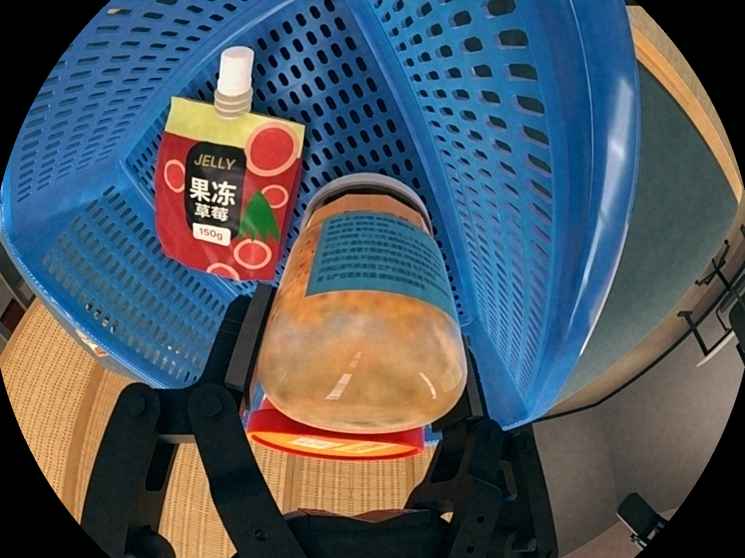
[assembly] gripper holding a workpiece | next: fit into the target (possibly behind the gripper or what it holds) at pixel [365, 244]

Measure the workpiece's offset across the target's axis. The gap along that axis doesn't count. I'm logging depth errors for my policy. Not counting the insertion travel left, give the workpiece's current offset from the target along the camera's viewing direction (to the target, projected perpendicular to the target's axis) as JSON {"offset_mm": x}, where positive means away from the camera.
{"offset_mm": -4.0}
